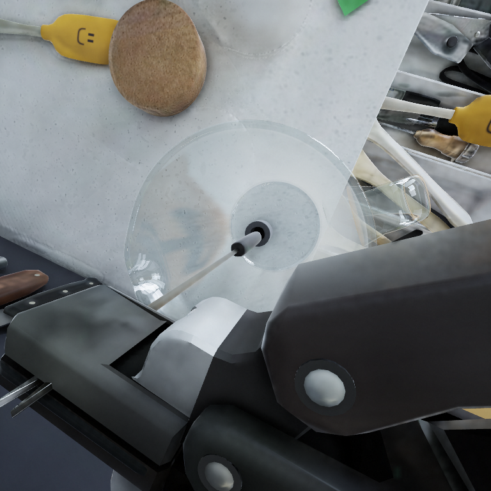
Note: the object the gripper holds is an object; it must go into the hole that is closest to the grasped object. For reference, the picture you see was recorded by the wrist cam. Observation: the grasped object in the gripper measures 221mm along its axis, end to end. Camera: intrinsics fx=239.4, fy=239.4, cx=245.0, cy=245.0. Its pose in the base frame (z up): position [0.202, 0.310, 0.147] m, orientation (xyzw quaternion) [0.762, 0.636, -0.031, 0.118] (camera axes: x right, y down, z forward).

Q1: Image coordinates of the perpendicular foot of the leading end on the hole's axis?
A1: (253, 236)
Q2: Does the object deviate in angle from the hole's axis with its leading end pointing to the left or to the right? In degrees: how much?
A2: 1 degree right
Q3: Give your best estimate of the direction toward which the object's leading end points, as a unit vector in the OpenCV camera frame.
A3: [0.21, -0.15, 0.97]
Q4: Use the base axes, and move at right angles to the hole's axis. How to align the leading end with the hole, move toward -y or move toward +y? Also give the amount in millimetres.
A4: 3 mm -y
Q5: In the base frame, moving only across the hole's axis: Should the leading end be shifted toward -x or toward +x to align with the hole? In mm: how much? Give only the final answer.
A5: 1 mm -x
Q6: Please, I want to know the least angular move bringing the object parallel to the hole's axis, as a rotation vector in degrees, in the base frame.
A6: [-1, 0, 0]
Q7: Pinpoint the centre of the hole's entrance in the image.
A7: (257, 234)
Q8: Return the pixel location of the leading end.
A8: (256, 237)
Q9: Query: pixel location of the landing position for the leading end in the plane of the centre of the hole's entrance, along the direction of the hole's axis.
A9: (259, 234)
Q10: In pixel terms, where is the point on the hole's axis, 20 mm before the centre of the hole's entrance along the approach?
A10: (254, 235)
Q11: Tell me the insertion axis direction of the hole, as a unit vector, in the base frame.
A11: [0.00, 0.00, -1.00]
